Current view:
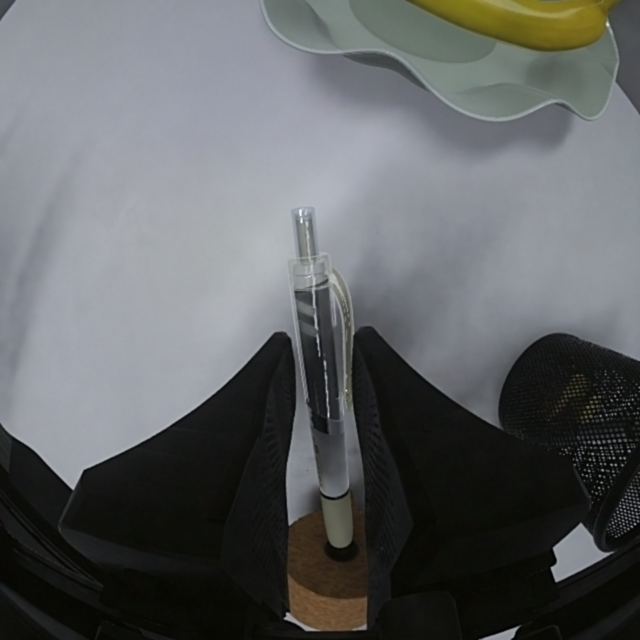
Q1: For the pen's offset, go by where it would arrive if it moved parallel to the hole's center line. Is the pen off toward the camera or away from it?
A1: toward
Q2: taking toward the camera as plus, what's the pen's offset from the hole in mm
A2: +2.8 mm
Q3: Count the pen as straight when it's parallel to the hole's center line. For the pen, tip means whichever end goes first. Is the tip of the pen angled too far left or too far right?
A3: Too far right
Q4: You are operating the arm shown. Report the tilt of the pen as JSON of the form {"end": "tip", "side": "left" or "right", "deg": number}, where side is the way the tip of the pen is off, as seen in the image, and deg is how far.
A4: {"end": "tip", "side": "right", "deg": 8}
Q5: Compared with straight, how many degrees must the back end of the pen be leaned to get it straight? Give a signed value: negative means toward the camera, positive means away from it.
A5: +11°
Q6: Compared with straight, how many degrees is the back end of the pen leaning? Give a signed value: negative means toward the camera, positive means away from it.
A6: -11°
